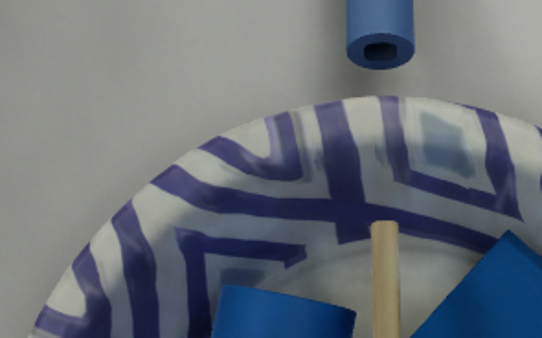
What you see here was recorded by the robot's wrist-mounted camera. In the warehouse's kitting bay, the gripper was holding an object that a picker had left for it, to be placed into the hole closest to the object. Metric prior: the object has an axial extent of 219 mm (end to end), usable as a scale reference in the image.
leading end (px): (384, 224)
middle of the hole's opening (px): (380, 52)
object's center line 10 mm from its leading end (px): (385, 273)
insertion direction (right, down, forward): [-0.02, -0.94, 0.35]
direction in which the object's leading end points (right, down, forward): [-0.02, -0.95, 0.32]
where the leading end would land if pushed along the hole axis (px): (380, 43)

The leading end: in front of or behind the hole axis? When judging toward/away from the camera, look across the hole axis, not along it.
in front

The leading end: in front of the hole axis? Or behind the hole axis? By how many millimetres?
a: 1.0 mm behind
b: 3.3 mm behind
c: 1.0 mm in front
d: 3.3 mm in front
d

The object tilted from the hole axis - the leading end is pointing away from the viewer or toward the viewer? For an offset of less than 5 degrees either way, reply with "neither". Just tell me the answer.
neither

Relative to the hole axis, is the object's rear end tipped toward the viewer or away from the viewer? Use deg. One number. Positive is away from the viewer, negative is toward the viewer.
1.5
